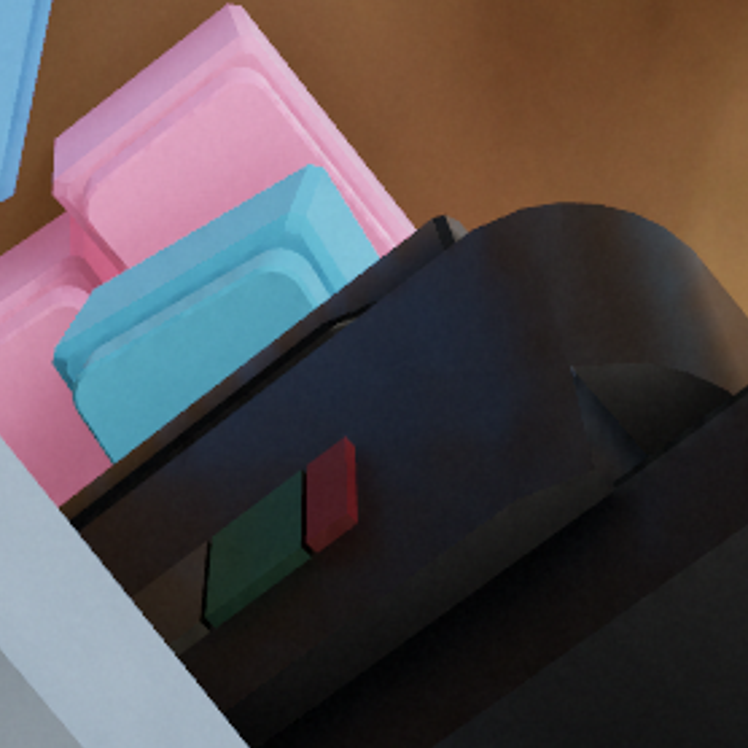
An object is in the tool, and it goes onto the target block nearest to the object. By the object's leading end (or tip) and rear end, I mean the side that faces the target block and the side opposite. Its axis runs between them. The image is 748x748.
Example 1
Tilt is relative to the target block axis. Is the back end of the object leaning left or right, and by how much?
Left, 10°

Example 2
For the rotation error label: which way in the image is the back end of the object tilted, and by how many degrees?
Left, 10°

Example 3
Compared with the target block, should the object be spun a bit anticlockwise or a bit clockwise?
anticlockwise

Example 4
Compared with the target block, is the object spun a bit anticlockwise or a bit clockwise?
clockwise

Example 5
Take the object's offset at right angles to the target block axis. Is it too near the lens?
No

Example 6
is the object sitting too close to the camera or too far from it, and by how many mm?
too far from the camera, 6.5 mm

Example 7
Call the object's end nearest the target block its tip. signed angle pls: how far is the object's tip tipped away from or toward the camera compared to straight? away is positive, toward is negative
+4°

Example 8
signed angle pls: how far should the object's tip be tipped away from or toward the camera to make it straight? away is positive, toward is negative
-4°

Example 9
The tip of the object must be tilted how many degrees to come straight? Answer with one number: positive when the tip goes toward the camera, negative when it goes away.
+4°
